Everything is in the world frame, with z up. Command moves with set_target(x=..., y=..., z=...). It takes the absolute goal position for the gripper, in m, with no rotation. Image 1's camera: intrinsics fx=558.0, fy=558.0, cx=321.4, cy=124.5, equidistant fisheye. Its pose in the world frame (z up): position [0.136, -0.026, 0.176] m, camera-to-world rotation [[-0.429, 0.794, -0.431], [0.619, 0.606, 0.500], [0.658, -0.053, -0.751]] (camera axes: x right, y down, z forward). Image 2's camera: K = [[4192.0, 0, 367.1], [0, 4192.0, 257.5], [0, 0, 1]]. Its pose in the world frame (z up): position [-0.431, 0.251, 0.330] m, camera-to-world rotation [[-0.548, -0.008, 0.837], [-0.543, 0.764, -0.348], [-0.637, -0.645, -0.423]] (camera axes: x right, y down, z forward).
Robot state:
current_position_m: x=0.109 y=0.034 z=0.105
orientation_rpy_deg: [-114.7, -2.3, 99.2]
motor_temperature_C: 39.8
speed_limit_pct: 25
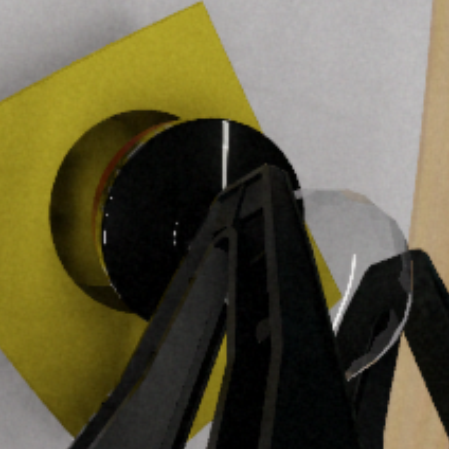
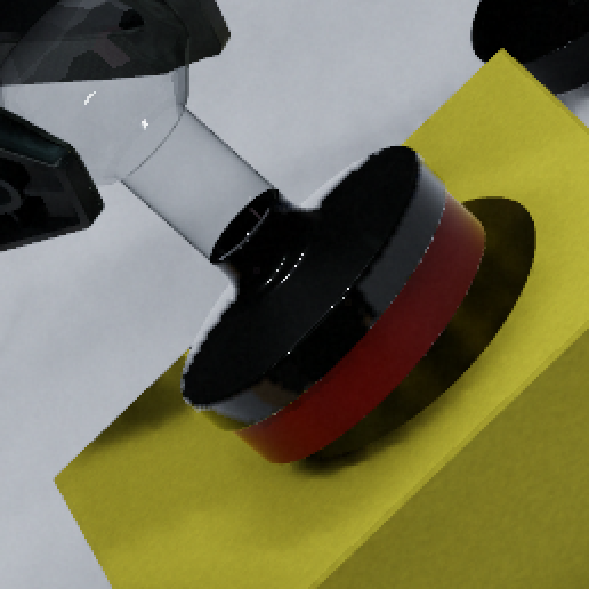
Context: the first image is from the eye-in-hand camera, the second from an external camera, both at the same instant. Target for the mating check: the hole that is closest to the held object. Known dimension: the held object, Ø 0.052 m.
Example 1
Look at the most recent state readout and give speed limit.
25%
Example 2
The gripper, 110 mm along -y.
set_target(x=0.109, y=-0.076, z=0.105)
